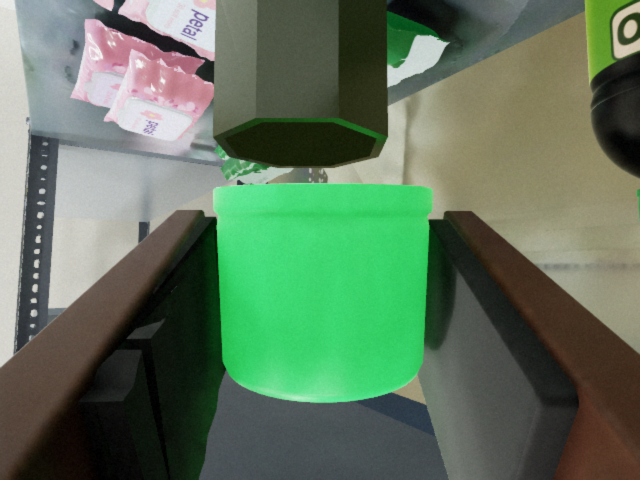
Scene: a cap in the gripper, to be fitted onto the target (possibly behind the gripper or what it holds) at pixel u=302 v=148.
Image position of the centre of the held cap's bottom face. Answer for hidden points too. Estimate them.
(322, 189)
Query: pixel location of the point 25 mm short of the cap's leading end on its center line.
(322, 360)
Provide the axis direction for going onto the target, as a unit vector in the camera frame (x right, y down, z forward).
[0.00, -1.00, 0.07]
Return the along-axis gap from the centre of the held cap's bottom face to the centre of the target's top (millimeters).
6.0 mm
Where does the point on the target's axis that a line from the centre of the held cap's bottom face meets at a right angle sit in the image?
(302, 189)
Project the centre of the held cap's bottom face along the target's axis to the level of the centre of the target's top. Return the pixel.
(322, 148)
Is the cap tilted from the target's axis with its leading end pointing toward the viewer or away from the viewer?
toward
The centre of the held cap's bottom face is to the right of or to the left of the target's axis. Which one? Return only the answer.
right
